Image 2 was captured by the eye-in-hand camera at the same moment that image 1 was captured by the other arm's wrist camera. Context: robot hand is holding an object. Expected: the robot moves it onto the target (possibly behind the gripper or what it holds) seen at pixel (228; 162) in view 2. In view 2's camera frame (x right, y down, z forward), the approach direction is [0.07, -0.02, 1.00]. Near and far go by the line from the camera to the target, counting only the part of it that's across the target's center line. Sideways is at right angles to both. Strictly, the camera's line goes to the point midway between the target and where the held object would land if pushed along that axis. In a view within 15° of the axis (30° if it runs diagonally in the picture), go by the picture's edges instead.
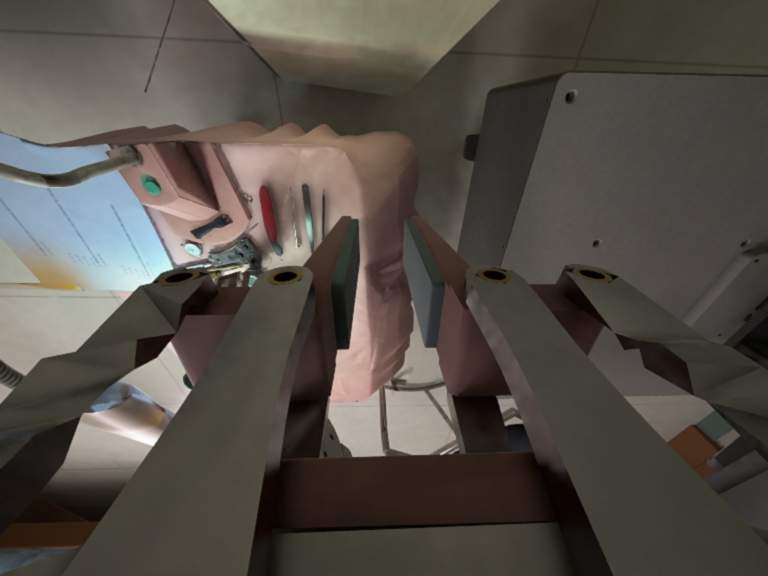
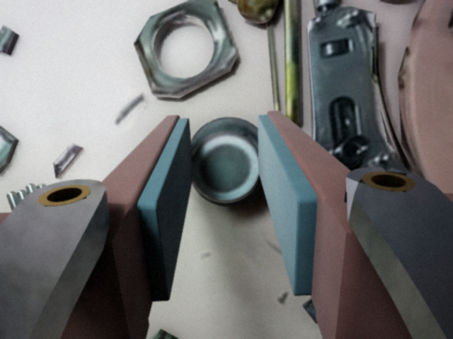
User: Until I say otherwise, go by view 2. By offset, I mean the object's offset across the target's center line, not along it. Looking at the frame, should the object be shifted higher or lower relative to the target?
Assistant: Higher
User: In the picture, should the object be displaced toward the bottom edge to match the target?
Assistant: No
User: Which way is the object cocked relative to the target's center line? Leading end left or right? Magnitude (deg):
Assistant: Left, 4°
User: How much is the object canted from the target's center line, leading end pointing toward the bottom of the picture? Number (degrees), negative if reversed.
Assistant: -7
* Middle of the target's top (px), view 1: (253, 277)
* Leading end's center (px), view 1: (252, 280)
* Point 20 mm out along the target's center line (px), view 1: (248, 284)
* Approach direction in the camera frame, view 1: [-0.03, -0.56, 0.83]
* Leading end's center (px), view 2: (225, 166)
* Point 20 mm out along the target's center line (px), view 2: (224, 162)
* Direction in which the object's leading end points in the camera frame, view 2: [-0.01, -0.14, 0.99]
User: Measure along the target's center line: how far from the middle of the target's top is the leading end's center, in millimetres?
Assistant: Hard to tell at this size: probably 0 to 13 mm. A closer look would settle it.
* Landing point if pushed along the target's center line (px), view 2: (227, 166)
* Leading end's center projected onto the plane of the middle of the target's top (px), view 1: (254, 277)
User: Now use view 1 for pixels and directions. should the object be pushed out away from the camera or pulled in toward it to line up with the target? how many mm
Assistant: pushed out away from the camera, 1.1 mm
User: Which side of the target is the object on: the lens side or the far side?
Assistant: the lens side
